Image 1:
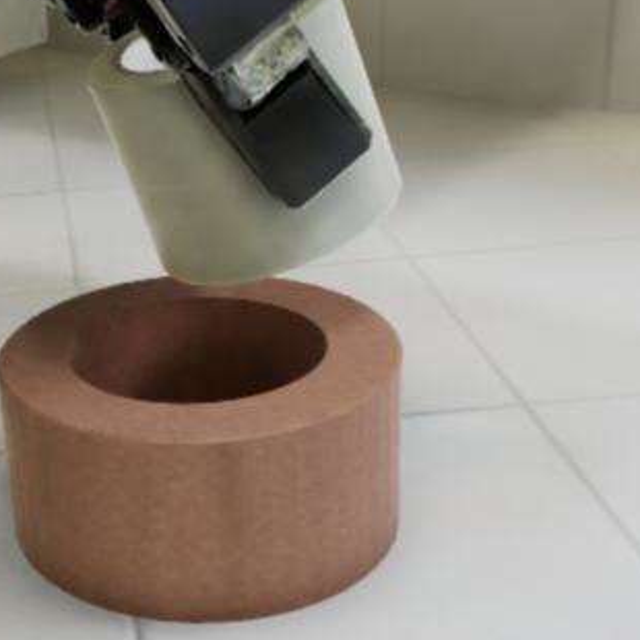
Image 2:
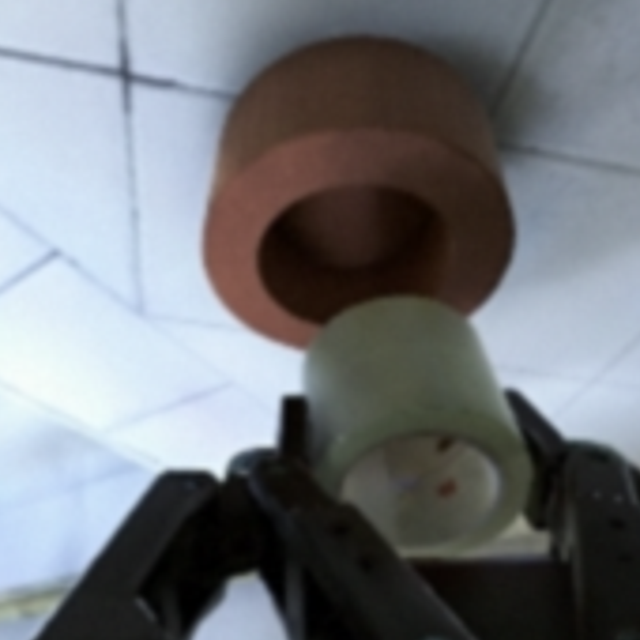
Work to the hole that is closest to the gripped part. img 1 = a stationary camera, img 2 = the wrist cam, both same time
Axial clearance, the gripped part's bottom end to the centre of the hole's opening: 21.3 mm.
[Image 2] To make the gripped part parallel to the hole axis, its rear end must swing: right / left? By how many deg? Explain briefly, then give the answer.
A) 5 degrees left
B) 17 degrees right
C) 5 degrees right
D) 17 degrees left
Leading end at x=391, y=376
30 mm back along its center line: x=407, y=444
If it were straight, that would be at x=398, y=464
The difference has a component of 9.0 px right
At about 3.73 px/mm, that's 9.0 / 3.73 = 2.4 mm
Its rear end leans asin(2.4 / 30) = 5° that way, so its leading end points left
So: A
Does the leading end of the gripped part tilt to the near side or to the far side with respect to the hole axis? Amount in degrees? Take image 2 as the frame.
17 degrees to the far side
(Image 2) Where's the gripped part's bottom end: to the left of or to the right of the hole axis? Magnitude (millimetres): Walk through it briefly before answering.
Leading end at x=391, y=376, hole at x=354, y=266
Gap along the axis ≈ 21.3 mm
Pushed straight in, it lands at x=387, y=323
Its miss has a component of 30.3 px right
Scale that way ≈ 3.26 px/mm
Offset = 30.3 / 3.26 = 9.3 mm
So: 9.3 mm right
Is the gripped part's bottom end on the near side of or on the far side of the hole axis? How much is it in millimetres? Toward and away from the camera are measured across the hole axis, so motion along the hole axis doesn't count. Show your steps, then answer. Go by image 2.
Image 2: leading end at x=391, y=376, hole at x=354, y=266
Image 1: leading end at x=278, y=221, hole at x=195, y=345
Let g be the gap along the axis, d the offset away from image 2's camera, and s the offset to the right in image 2
s ≈ 9.3 mm
In image 2 it looks 33.8 mm out along the axis: 0.7 g + 0.71 d - 0.03 s = 33.8
In image 1 it looks 20.3 mm across the axis (right is positive): 0.9 d - 0.43 s = 20.3
Solving: g = 21.3 mm, d = 27.0 mm
So: 27.0 mm to the far side
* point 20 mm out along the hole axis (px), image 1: x=191, y=262
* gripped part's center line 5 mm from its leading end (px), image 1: x=271, y=201
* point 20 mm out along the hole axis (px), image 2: x=356, y=318
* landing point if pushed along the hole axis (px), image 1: x=280, y=306
